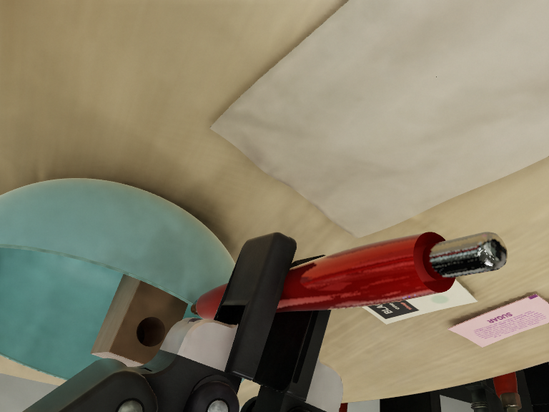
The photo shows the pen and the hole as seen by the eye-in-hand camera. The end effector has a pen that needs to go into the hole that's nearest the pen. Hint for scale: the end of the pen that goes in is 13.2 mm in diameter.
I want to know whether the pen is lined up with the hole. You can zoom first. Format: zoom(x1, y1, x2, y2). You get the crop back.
zoom(120, 260, 240, 380)
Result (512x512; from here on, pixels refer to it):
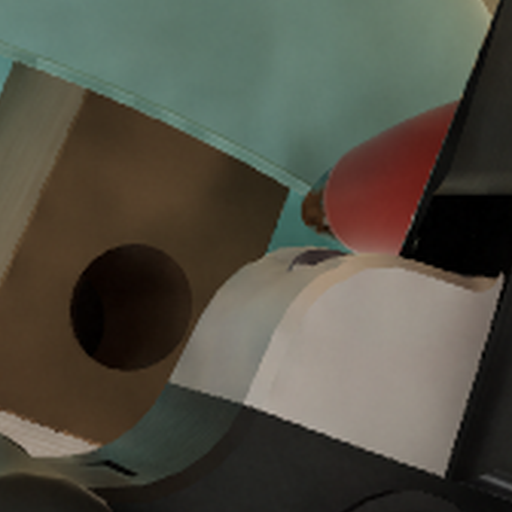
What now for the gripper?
Move the pen 5 mm toward the bottom of the picture and 3 mm nearer to the camera. Then slide it straight in.
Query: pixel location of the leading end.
[320, 210]
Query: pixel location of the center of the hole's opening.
[132, 306]
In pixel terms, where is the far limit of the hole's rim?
[191, 292]
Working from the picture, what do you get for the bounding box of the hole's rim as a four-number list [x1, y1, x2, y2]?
[70, 244, 192, 370]
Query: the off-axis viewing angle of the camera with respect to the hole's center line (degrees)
16
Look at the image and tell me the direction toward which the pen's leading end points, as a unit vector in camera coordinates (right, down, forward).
[-0.49, 0.26, 0.83]
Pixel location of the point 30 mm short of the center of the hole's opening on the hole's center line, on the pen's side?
[210, 291]
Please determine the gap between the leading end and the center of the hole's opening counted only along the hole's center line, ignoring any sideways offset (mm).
57
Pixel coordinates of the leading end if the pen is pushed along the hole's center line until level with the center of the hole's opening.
[150, 256]
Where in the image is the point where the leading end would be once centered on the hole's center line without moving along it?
[299, 273]
